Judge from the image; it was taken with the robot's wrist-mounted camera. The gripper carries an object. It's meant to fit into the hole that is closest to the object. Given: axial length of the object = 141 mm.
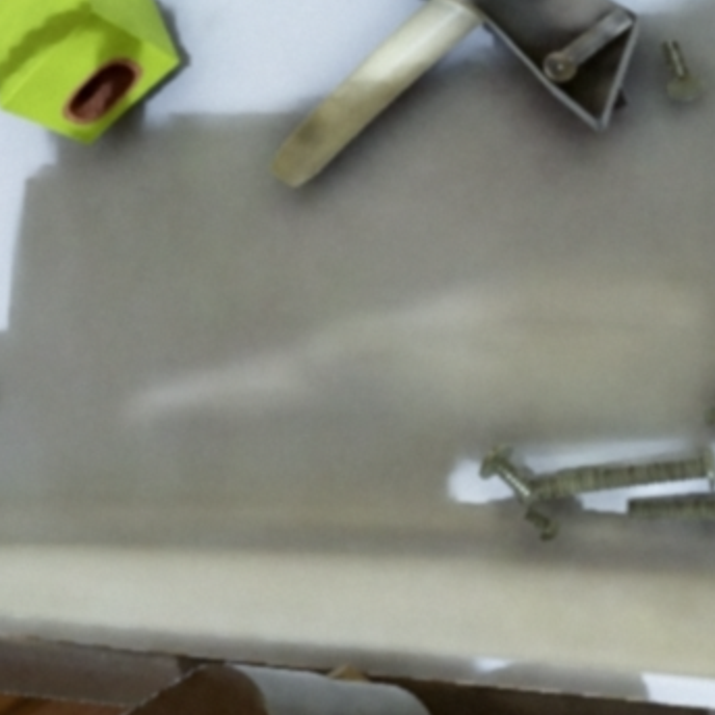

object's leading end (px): [334, 673]
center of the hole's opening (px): [101, 91]
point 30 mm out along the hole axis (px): [133, 186]
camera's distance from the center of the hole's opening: 16.7 cm
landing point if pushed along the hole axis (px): [105, 103]
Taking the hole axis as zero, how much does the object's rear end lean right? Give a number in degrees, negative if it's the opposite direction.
10
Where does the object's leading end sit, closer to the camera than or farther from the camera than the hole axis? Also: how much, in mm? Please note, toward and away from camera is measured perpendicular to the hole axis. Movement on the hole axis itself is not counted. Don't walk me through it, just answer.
3.6 mm farther
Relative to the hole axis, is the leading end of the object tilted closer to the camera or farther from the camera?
closer
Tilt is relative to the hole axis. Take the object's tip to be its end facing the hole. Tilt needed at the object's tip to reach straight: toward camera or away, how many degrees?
Away, 15°
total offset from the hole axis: 3.6 mm
